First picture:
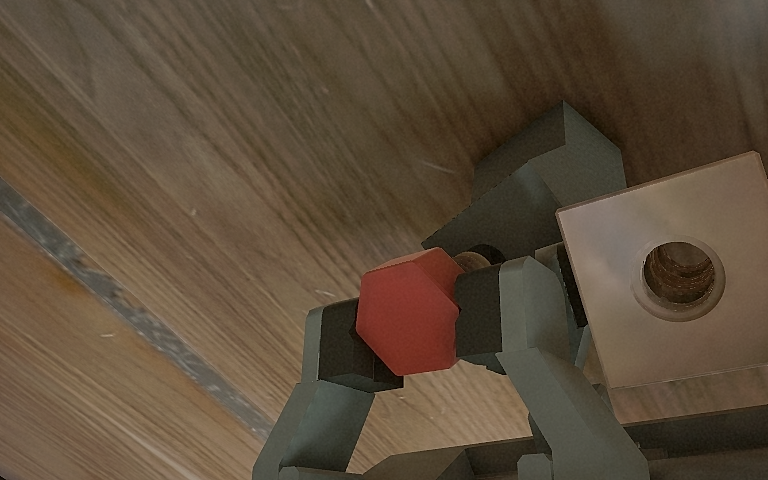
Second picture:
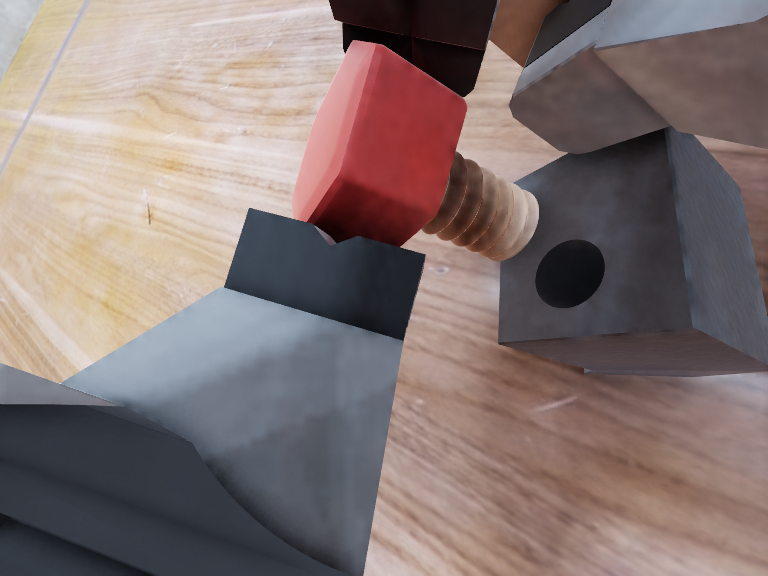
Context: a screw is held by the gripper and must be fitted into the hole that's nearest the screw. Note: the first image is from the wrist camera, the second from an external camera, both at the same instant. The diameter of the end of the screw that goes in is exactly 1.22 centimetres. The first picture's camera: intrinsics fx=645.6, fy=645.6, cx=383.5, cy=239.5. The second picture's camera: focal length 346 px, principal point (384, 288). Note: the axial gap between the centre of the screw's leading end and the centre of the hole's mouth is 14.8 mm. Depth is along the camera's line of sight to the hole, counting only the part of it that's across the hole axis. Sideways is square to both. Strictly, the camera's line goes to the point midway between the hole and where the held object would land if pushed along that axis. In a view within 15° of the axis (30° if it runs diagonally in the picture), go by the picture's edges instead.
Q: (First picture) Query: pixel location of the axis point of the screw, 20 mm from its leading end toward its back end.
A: (435, 300)
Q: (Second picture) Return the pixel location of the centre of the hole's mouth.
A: (567, 273)
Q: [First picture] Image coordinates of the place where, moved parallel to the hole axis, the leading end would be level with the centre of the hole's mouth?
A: (494, 259)
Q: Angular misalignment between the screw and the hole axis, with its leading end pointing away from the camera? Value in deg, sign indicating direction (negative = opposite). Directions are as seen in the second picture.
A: 0
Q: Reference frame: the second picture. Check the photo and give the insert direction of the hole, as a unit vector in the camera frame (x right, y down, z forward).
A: [0.84, 0.27, 0.47]
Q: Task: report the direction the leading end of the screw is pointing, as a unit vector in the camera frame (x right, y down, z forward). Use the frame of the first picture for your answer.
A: [0.52, -0.23, 0.82]
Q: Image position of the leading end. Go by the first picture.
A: (472, 275)
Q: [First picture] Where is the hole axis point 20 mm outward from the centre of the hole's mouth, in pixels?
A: (454, 290)
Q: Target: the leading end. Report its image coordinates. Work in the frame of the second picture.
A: (510, 227)
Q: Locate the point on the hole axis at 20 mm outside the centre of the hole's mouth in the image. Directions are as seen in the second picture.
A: (490, 236)
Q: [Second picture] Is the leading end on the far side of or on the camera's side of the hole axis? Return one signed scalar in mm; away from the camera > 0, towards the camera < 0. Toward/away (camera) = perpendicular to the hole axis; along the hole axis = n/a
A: 3
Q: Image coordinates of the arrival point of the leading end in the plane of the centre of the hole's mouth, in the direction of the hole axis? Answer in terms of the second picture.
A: (563, 255)
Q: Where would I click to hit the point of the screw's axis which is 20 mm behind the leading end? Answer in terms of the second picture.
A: (413, 181)
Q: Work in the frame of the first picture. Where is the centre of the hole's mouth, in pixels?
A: (484, 268)
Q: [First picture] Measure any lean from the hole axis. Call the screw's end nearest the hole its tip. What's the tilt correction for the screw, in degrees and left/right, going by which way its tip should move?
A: 2° left
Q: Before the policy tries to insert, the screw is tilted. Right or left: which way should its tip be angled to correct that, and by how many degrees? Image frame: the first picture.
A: Left, 2 degrees
